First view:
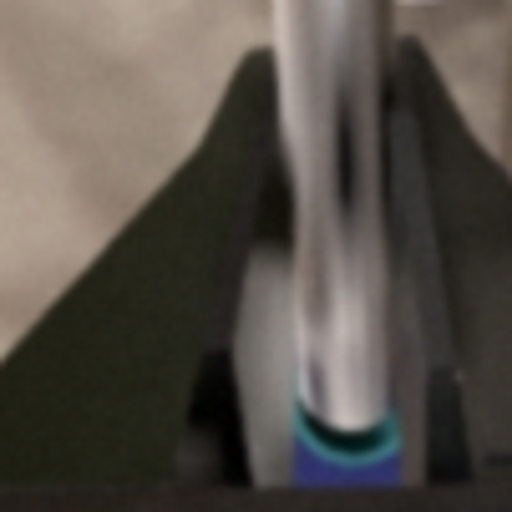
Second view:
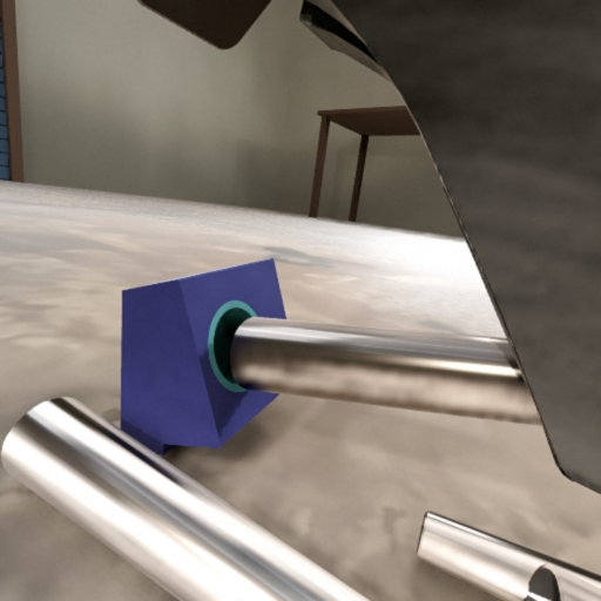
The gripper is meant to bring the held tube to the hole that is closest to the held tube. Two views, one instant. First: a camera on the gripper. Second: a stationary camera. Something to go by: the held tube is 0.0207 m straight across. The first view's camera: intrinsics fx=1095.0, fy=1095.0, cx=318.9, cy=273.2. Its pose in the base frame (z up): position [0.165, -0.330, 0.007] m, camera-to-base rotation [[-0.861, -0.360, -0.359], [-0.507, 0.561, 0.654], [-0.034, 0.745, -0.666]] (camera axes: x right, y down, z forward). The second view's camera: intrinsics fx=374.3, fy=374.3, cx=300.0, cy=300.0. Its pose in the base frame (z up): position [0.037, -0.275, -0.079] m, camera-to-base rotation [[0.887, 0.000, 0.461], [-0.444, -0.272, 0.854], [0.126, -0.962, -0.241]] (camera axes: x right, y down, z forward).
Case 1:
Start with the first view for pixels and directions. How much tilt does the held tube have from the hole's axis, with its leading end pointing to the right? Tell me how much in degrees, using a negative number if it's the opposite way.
-6

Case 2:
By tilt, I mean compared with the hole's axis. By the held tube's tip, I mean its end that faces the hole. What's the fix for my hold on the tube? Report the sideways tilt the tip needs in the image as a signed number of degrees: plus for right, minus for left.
6°

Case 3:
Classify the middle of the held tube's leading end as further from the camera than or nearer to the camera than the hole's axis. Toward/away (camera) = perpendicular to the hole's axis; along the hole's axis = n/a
further

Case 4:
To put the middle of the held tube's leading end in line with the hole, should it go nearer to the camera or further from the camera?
nearer

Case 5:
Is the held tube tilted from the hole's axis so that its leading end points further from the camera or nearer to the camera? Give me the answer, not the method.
nearer

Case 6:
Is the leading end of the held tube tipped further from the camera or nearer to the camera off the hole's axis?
nearer
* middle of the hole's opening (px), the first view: [354, 398]
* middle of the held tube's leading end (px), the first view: [351, 380]
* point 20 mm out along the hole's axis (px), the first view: [345, 369]
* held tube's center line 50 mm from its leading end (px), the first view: [345, 253]
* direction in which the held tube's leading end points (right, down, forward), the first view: [0.04, 0.49, 0.87]
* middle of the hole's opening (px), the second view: [239, 345]
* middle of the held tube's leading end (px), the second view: [253, 352]
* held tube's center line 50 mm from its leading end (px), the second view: [433, 371]
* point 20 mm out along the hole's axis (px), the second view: [299, 340]
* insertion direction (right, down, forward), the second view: [-0.88, 0.12, 0.47]
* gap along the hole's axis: 4 mm
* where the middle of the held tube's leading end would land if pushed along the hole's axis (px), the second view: [241, 353]
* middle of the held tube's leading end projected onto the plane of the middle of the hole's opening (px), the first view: [353, 386]

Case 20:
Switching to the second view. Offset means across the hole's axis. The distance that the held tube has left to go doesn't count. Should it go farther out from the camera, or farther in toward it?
Farther in toward the camera, 1 mm.

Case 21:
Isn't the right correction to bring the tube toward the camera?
Yes
